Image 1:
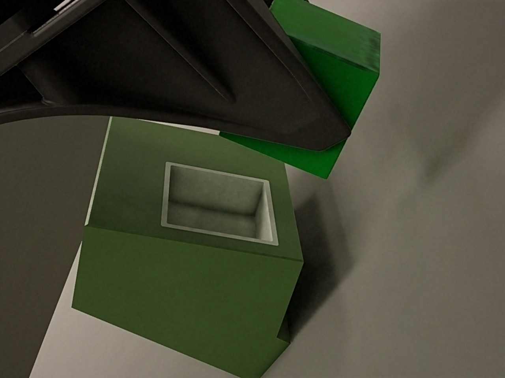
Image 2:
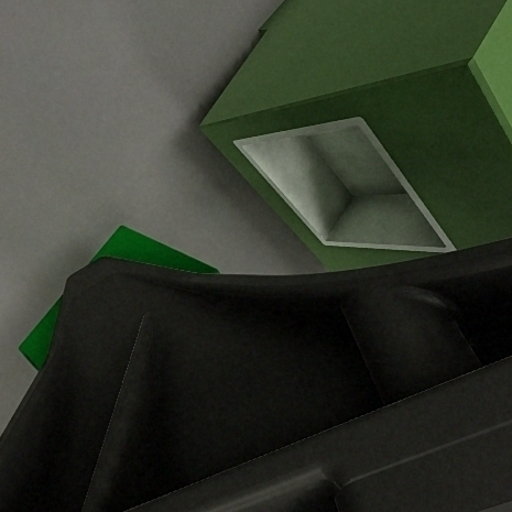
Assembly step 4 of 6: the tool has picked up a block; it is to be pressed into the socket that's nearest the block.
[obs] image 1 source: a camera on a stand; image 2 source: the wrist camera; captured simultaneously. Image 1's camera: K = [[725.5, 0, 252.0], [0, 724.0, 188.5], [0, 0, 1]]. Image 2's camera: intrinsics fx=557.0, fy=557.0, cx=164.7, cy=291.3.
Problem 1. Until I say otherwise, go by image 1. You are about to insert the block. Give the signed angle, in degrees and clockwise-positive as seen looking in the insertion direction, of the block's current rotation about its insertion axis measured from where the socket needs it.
+13°
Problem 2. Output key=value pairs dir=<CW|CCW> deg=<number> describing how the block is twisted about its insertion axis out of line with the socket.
dir=CW deg=13
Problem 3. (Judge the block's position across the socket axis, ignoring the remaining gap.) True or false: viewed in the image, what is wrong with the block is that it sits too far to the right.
True
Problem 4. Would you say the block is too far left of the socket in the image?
No
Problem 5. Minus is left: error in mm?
14 mm
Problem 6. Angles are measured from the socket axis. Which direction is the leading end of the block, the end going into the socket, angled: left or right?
left
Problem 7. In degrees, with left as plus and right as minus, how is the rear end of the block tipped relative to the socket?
-6°
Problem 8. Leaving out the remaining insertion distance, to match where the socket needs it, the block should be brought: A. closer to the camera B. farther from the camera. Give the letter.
B
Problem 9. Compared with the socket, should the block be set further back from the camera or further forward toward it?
Further back
